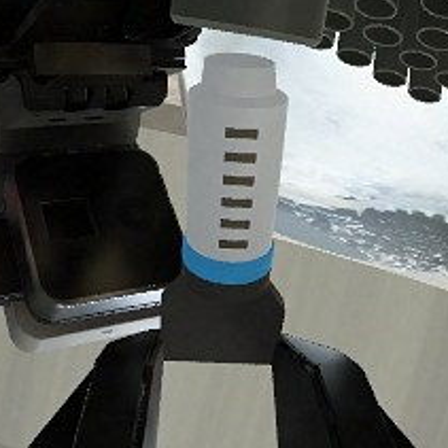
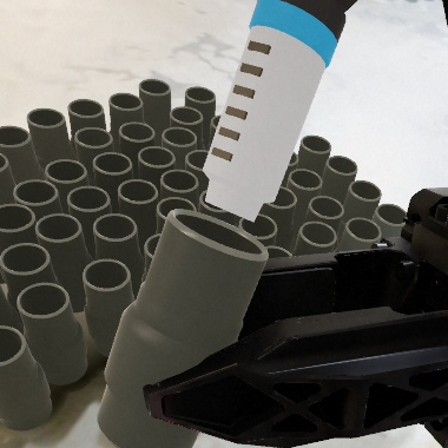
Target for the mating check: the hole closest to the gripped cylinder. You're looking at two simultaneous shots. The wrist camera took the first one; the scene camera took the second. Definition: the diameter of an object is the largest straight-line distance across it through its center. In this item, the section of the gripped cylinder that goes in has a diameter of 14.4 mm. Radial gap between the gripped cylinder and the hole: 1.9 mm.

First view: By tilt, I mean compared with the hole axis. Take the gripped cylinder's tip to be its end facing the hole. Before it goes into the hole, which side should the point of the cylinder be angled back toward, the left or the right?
It should be angled back toward the right.
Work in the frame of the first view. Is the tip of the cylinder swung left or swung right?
It's swung left.
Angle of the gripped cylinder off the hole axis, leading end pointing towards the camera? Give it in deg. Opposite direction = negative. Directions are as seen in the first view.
8
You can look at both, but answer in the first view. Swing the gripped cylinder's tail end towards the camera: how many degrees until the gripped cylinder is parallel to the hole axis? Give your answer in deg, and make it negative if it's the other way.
8
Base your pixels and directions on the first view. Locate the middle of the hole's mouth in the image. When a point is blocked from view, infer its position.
(245, 31)
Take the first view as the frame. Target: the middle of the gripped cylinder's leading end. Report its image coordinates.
(239, 60)
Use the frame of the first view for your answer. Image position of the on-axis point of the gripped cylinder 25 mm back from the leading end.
(231, 211)
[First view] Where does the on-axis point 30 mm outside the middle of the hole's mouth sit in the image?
(215, 223)
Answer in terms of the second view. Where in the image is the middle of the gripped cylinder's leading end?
(229, 211)
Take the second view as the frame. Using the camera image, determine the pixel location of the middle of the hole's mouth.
(220, 231)
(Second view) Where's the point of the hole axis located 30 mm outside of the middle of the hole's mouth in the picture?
(280, 70)
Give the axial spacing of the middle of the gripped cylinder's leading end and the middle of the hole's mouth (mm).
4.2
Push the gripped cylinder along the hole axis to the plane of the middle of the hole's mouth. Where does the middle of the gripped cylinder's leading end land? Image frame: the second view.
(221, 232)
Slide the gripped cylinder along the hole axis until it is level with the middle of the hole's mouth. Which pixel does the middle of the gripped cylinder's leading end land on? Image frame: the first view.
(243, 31)
